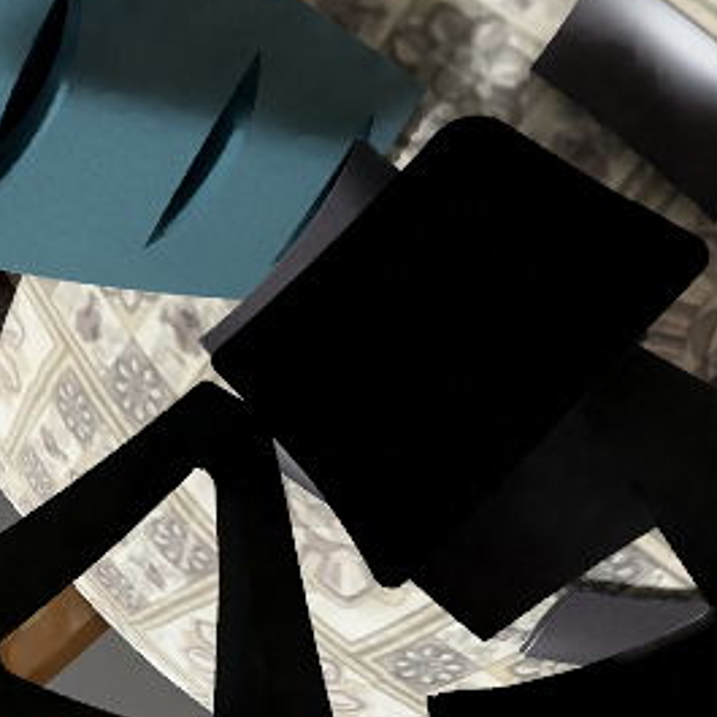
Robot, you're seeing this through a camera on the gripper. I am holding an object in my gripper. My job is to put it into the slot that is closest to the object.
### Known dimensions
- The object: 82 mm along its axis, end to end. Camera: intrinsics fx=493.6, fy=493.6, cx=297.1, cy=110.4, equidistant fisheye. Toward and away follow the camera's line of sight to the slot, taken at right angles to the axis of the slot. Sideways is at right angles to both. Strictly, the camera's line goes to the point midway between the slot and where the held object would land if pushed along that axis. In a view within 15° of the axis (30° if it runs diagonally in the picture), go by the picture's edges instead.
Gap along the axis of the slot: 31.6 mm
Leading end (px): (280, 250)

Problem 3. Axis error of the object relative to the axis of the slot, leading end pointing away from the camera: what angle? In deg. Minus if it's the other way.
-15

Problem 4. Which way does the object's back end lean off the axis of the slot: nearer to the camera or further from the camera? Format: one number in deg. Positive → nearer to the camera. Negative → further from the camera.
-15
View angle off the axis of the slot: 42 degrees
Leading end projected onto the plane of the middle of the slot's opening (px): (208, 156)
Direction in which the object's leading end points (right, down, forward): [-0.63, -0.58, 0.51]
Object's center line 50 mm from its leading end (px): (484, 462)

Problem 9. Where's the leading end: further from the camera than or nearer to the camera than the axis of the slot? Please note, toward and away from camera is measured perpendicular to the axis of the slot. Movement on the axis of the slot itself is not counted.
Nearer

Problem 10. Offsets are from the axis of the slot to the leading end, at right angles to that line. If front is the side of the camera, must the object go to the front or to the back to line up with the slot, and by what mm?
To the back, 2.0 mm.
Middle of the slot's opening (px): (212, 161)

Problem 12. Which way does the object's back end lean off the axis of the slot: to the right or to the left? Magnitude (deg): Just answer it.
Right, 3 degrees

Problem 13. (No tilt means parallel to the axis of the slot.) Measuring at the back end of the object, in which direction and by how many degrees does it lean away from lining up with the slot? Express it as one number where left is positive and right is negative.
-3°
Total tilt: 15 degrees
